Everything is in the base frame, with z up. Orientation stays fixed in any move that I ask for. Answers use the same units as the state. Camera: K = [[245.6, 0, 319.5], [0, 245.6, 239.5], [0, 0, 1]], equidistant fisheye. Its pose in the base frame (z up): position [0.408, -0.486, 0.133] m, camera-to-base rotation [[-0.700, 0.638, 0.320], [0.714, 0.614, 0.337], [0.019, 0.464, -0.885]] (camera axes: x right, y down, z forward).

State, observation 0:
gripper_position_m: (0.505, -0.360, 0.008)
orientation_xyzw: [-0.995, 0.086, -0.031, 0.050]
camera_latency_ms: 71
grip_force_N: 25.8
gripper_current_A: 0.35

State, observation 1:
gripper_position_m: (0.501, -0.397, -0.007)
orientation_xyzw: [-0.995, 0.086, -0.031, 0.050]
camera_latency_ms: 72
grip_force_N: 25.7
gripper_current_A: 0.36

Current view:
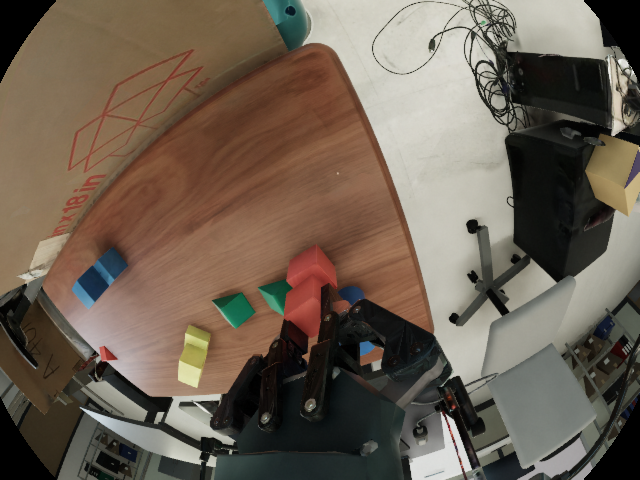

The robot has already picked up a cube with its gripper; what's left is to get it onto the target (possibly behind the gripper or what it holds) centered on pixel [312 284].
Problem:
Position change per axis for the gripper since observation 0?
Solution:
(-0.004, -0.037, -0.015)
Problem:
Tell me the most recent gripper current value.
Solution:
0.36 A
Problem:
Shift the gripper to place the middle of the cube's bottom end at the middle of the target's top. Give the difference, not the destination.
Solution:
(-0.006, -0.005, -0.002)
